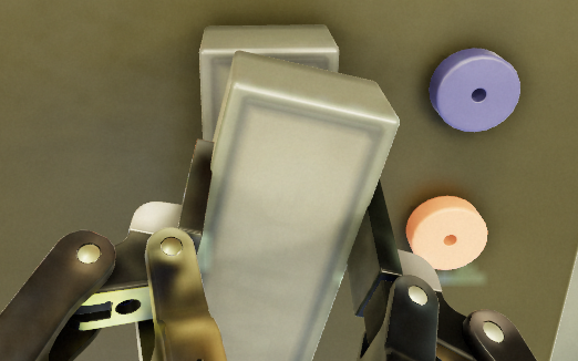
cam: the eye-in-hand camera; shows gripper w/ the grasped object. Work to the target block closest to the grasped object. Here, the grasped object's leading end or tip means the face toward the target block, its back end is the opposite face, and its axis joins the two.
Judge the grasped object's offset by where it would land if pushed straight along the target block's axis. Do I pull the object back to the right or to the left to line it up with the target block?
right

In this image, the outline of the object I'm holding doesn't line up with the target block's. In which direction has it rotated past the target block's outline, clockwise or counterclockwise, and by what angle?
Clockwise, 14.1°.
